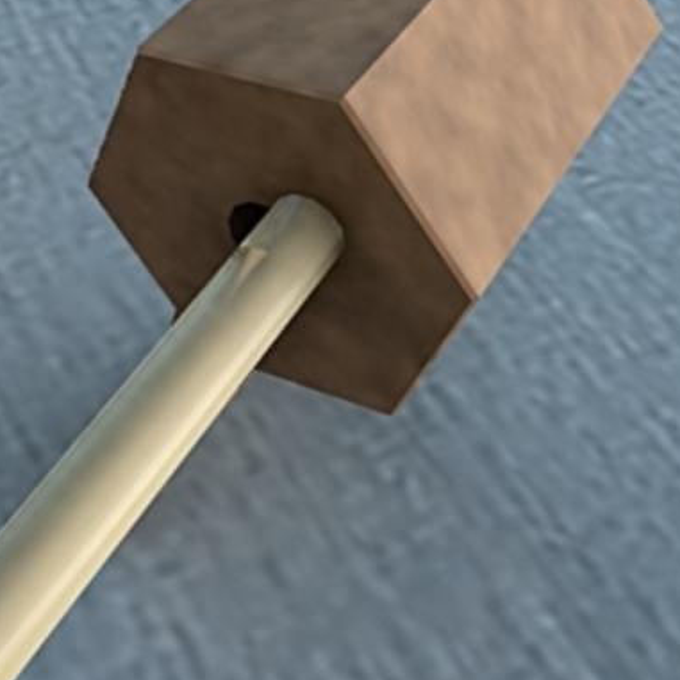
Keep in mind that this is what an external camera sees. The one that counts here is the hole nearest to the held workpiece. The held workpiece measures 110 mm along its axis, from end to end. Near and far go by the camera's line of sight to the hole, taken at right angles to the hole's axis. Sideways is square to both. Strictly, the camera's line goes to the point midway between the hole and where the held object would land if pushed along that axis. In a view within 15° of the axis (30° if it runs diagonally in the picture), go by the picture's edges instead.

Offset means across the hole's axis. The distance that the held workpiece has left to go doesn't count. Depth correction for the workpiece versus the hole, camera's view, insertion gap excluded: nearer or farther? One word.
farther
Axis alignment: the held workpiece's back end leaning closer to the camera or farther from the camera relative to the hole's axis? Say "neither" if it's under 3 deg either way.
neither
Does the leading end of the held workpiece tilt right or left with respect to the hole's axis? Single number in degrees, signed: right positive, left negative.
-1.2
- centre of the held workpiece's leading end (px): [309, 227]
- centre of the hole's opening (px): [267, 239]
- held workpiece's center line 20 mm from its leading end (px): [183, 384]
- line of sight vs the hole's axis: 54.6 deg
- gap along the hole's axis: 0 mm
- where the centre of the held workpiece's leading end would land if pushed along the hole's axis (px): [312, 223]
